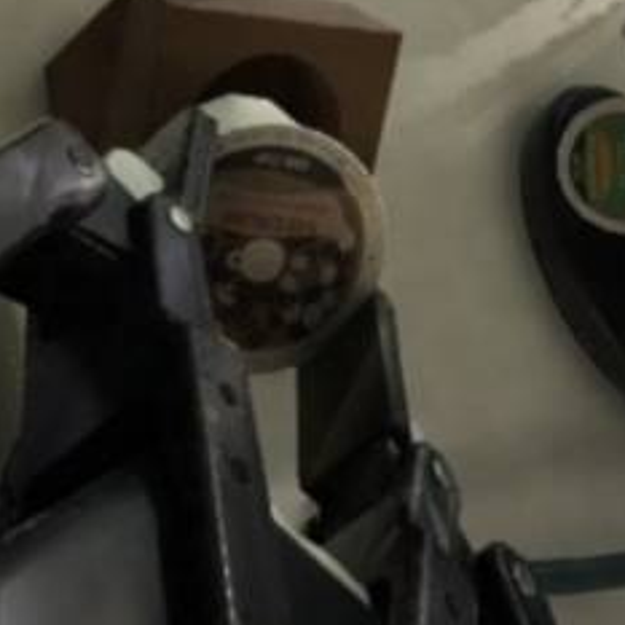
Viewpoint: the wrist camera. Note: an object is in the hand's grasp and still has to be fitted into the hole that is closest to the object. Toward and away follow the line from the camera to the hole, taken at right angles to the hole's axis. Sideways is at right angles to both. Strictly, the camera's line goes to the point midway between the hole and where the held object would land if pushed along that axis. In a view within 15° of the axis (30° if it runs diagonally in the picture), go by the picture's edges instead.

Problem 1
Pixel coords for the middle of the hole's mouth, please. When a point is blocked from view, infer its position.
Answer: (264, 136)
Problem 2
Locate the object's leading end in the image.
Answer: (233, 167)
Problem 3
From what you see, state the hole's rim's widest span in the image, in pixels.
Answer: 176
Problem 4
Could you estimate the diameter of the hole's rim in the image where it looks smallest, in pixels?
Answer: 148
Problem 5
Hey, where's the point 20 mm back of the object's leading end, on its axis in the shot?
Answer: (245, 199)
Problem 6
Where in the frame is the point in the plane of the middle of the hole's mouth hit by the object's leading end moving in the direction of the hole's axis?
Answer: (227, 159)
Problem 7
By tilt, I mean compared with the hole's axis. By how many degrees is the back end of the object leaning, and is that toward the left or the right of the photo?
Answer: 7°, toward the left.
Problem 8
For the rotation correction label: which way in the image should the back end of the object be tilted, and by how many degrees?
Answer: Right, 7°
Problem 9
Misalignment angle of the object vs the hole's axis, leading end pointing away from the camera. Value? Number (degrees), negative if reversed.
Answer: 11
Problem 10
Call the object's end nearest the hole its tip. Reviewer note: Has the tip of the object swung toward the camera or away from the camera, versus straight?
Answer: The tip has swung 11° away from the camera.
